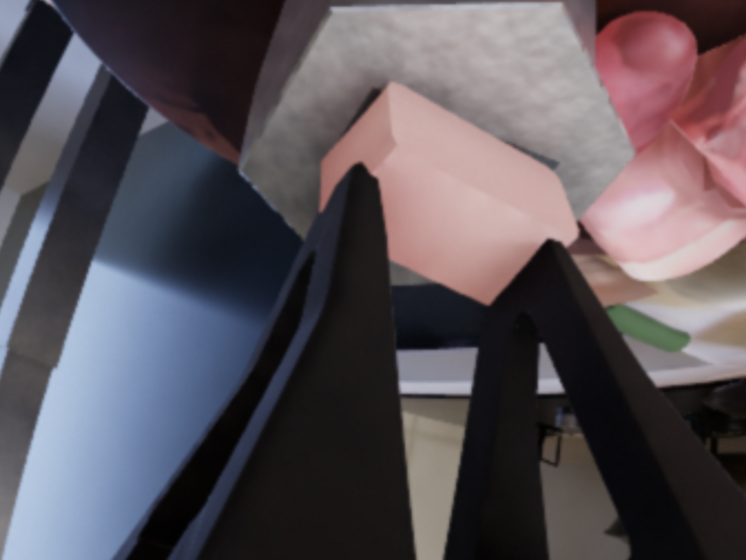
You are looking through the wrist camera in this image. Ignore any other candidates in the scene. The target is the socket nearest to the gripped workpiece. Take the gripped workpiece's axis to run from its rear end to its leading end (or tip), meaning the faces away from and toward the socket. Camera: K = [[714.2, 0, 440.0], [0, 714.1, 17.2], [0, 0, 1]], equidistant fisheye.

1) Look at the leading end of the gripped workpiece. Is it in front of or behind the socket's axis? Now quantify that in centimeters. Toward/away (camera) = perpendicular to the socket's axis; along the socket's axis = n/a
in front, 0.25 cm
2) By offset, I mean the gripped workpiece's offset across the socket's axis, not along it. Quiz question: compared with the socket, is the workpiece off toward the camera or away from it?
Toward it
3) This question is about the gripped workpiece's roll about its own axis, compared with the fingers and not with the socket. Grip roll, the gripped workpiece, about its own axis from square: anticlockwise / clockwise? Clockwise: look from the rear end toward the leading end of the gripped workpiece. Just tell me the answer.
clockwise
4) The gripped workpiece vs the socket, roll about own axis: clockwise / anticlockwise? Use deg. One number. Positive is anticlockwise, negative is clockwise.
-7.6
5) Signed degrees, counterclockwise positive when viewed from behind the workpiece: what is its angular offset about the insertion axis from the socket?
-7.6
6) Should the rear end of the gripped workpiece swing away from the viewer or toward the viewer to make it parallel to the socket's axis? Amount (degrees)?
toward, 0.6°
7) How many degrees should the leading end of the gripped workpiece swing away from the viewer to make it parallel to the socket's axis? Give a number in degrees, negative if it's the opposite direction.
0.6
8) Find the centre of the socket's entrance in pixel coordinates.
[443, 166]
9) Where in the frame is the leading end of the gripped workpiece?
[443, 163]
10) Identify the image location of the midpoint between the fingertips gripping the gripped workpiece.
[441, 214]
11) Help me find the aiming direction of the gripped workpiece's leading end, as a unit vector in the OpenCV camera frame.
[-0.11, -0.46, 0.88]
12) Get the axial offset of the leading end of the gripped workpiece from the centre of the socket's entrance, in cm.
0.21 cm
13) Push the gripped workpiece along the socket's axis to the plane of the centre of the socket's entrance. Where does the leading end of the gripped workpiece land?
[441, 156]
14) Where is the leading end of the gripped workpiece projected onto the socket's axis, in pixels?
[444, 174]
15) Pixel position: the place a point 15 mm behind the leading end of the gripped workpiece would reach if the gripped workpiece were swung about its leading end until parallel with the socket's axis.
[452, 219]
